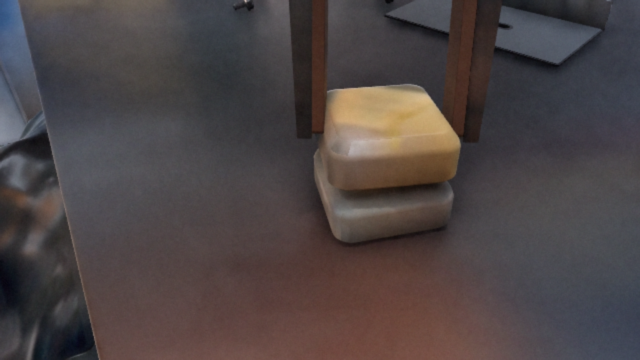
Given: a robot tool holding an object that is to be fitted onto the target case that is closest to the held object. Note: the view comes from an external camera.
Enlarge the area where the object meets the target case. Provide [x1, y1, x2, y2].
[240, 10, 480, 250]
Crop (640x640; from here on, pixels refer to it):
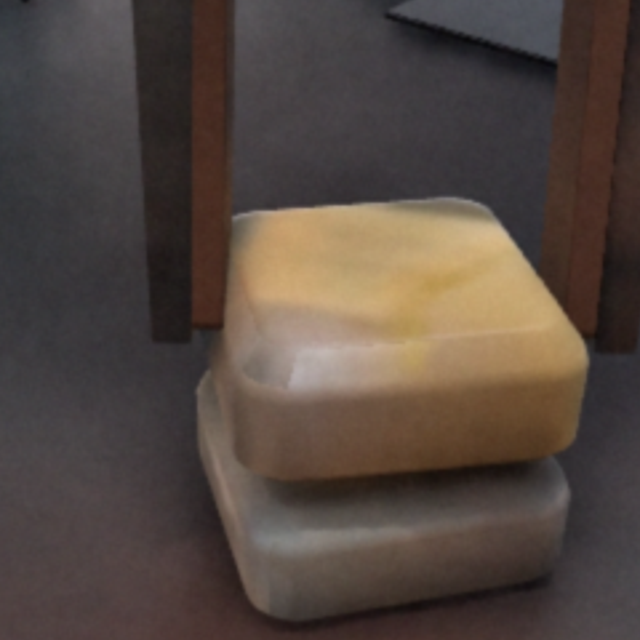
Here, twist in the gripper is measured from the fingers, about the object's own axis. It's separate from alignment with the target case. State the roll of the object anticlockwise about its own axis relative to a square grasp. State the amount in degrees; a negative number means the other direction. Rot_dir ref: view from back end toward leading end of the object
12
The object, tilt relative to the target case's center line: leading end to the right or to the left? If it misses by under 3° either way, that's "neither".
neither
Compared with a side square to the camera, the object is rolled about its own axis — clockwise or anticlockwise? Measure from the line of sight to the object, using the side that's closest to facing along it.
Anticlockwise
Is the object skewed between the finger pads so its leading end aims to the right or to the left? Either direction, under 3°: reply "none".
none
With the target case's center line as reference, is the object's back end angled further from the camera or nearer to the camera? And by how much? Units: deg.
Further, 3°
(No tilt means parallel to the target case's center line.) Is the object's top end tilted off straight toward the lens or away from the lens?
Away from the lens, 3 degrees.
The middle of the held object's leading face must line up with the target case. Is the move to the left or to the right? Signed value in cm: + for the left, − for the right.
-0.02
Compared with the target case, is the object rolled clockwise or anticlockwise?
Clockwise
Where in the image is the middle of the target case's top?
(375, 404)
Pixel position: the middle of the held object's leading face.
(375, 380)
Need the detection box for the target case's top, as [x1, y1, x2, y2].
[206, 311, 567, 517]
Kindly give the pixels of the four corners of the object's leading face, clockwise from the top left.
(193, 314), (482, 290), (590, 459), (241, 493)
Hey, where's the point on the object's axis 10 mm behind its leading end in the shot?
(381, 295)
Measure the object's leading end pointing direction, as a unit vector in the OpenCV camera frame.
[0.01, 0.81, 0.58]
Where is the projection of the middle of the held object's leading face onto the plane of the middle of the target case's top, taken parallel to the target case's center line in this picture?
(373, 407)
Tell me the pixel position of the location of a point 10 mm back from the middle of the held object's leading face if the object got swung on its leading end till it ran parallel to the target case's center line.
(380, 297)
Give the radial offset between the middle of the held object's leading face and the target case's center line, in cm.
0.06 cm
